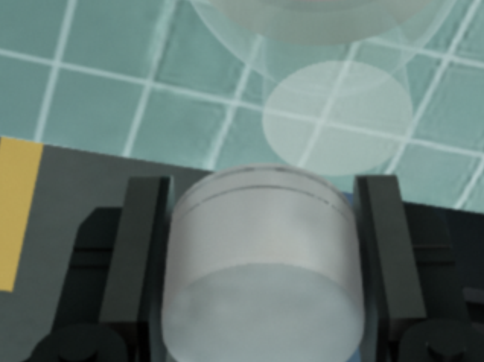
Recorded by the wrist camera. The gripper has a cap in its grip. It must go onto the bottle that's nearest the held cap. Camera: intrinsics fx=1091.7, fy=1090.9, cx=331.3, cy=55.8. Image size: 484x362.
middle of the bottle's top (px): (337, 120)
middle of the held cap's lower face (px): (263, 230)
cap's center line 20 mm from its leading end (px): (263, 327)
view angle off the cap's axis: 46°
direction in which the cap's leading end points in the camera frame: [-0.05, -0.60, 0.80]
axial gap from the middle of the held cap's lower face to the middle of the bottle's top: 17 mm
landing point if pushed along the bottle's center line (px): (263, 162)
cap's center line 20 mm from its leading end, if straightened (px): (263, 327)
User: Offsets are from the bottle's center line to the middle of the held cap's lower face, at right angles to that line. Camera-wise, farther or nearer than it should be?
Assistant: Farther
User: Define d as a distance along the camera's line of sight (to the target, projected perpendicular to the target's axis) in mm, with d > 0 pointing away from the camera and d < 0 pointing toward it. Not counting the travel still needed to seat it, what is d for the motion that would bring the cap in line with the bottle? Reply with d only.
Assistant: -9
